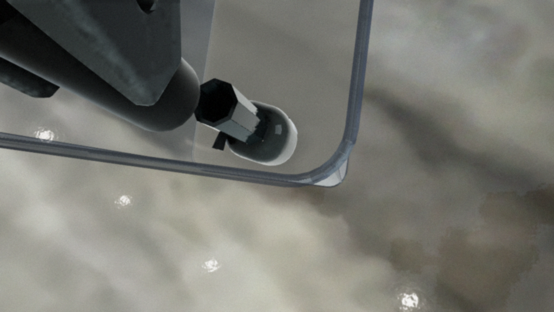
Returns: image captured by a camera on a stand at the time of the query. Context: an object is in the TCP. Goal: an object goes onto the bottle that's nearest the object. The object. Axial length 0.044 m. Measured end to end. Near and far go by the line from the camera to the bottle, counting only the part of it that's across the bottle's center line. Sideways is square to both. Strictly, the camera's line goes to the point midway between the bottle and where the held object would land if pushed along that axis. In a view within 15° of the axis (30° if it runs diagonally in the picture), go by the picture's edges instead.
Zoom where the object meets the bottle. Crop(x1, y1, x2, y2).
crop(140, 0, 330, 190)
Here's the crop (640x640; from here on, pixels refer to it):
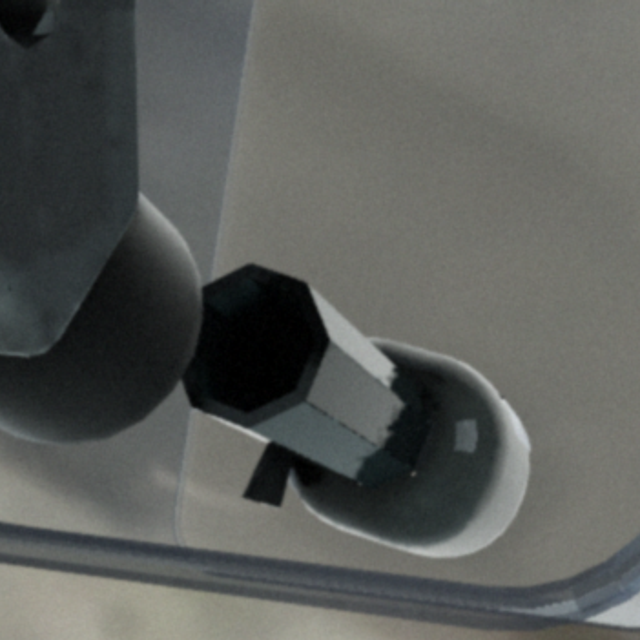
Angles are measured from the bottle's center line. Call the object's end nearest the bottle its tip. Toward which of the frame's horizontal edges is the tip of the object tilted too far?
Toward the bottom edge
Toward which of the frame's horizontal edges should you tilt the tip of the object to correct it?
Toward the top edge
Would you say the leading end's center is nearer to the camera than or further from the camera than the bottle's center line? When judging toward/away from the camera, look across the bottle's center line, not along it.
further
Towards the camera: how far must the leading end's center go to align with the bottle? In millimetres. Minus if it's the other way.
3.6
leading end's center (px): [79, 318]
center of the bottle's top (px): [248, 345]
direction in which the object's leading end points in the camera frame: [0.17, 0.18, 0.97]
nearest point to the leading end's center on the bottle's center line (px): [150, 279]
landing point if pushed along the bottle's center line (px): [190, 376]
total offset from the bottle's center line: 6.5 mm
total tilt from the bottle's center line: 5°
